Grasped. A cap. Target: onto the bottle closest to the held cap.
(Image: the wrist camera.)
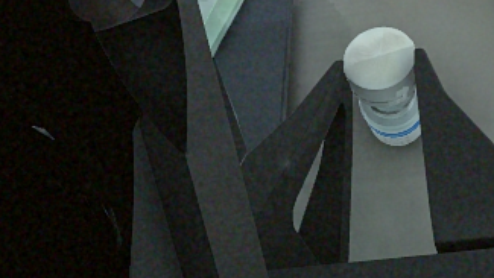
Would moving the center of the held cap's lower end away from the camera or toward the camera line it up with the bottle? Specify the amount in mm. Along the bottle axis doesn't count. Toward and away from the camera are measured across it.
0.2 mm toward

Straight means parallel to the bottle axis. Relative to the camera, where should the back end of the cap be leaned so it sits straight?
Toward the camera

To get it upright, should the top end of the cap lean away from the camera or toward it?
toward

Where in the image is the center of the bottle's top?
[389, 89]

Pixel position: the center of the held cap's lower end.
[384, 73]

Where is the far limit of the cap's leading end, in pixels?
[375, 45]

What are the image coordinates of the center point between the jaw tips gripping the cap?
[382, 66]

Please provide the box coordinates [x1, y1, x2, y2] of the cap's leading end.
[349, 43, 420, 107]

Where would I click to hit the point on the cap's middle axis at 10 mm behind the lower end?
[379, 59]

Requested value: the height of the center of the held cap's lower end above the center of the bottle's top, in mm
16.5

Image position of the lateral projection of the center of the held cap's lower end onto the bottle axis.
[384, 74]

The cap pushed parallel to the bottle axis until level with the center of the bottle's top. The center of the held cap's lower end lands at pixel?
[389, 88]
